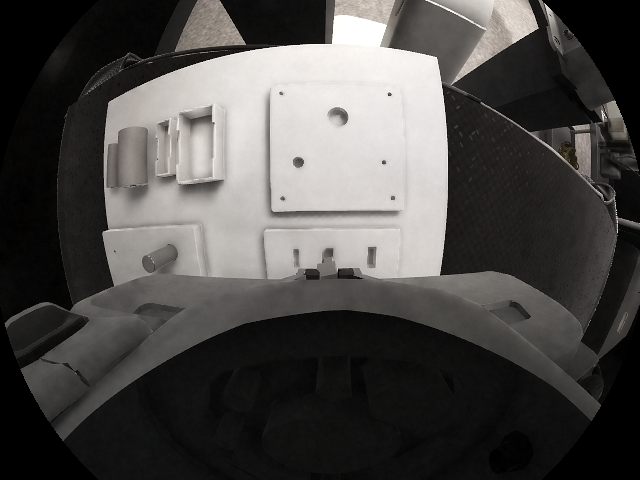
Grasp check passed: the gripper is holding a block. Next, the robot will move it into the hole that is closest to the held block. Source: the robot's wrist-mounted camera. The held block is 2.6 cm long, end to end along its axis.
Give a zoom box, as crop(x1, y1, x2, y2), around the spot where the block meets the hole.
crop(260, 220, 360, 320)
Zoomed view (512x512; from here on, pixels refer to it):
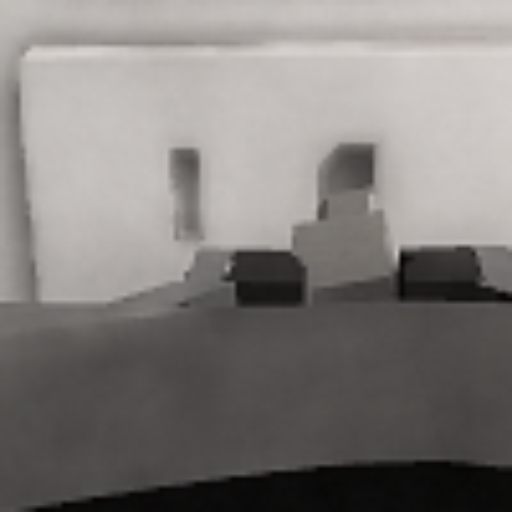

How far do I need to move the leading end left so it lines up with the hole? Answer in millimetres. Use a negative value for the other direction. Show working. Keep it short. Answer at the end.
Leading end at (353, 240), hole at (348, 198)
Gap along the axis ≈ 24.8 mm
Pushed straight in, it lands at (349, 187)
Its miss has a component of 1.3 px right
Scale that way ≈ 6.08 px/mm
Offset = 1.3 / 6.08 = 0.2 mm
Answer: 0.2

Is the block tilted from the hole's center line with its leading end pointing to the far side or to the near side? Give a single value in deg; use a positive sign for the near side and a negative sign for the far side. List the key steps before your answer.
If it were straight, the block would be seen about 21° from end-on
It's seen about 33° from end-on
Its back end leans 33 - 21 = 12° to the far side, so its leading end points to the near side
Answer: 12

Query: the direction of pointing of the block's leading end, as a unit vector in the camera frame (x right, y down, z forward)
[0.02, -0.44, 0.90]
